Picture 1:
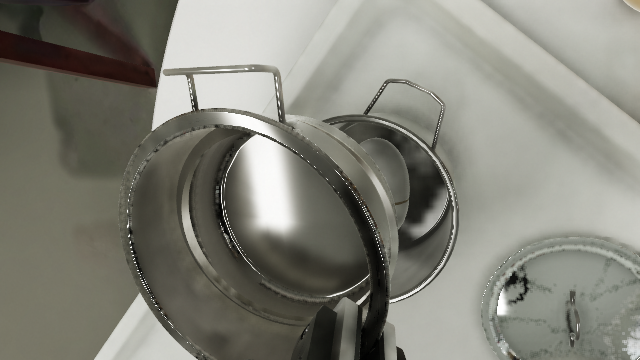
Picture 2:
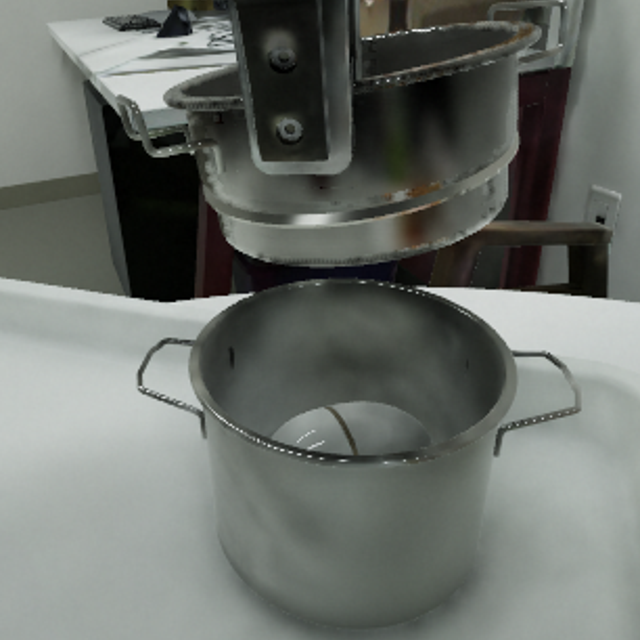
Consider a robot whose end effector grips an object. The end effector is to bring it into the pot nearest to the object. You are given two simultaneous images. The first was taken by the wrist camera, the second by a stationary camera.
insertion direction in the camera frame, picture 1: [0.31, -0.21, 0.93]
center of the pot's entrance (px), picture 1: (355, 214)
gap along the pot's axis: 38 mm
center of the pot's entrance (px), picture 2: (346, 349)
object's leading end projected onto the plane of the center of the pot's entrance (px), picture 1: (326, 192)
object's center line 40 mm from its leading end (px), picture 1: (248, 258)
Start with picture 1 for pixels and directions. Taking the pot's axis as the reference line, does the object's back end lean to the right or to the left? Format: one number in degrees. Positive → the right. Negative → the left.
-5
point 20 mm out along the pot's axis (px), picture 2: (347, 292)
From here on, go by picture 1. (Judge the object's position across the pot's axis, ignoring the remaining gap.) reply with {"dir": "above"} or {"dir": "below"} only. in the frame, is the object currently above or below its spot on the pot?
{"dir": "above"}
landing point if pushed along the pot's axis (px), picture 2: (355, 320)
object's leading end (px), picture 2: (358, 213)
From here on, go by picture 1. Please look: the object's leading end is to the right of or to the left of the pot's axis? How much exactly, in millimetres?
left, 15 mm
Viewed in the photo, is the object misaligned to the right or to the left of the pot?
Left
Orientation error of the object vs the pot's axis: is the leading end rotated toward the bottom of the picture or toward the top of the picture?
up
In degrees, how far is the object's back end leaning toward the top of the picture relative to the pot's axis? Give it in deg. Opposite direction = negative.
-6
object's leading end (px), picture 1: (300, 213)
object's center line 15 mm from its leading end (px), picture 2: (352, 164)
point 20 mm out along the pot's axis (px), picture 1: (345, 227)
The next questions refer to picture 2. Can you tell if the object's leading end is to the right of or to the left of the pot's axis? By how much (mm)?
right, 3 mm
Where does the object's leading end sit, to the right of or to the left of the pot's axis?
right
